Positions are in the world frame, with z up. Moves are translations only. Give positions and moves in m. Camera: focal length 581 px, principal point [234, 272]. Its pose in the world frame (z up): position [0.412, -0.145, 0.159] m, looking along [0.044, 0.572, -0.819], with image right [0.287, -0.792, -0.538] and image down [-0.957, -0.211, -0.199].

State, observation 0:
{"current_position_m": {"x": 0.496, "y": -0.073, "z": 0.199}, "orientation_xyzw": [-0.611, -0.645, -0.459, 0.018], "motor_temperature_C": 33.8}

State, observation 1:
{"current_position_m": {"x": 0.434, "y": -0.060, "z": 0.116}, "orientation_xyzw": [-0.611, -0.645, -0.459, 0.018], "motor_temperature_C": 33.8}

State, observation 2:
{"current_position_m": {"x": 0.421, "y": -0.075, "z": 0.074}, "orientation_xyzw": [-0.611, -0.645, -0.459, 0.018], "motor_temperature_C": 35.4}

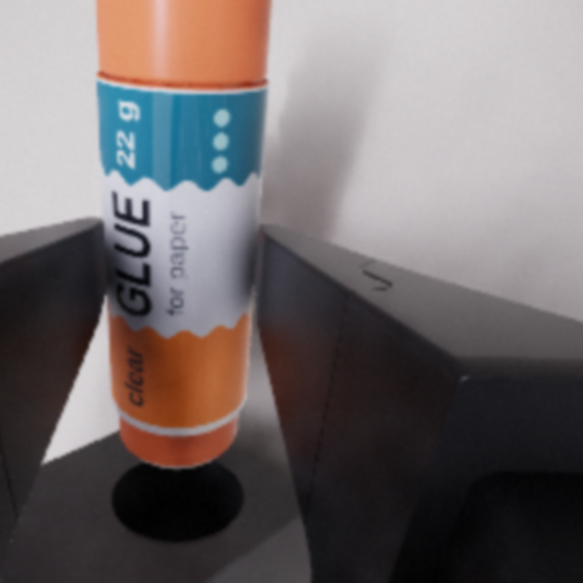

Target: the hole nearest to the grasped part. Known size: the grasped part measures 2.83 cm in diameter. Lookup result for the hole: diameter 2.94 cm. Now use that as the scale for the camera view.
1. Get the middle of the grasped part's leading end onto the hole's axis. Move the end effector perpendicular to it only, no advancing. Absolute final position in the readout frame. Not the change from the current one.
{"x": 0.420, "y": -0.076, "z": 0.075}

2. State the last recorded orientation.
[-0.611, -0.645, -0.459, 0.018]
